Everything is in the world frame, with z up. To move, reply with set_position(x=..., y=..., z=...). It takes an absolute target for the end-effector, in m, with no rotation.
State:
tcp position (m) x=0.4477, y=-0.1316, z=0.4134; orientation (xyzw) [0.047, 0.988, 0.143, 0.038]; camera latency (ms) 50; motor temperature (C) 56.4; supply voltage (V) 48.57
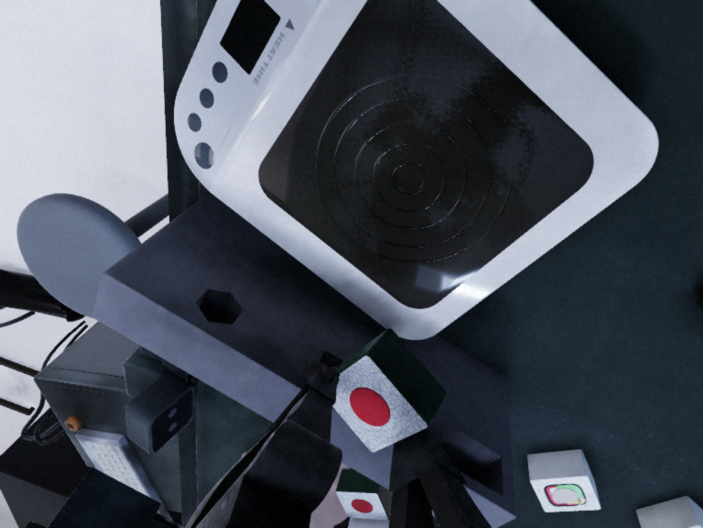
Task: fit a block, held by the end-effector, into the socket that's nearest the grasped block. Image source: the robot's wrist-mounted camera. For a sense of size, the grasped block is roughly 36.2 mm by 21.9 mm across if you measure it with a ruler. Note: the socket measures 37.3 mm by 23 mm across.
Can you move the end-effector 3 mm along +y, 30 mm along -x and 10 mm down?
set_position(x=0.4177, y=-0.1286, z=0.4034)

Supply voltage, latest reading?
48.57 V
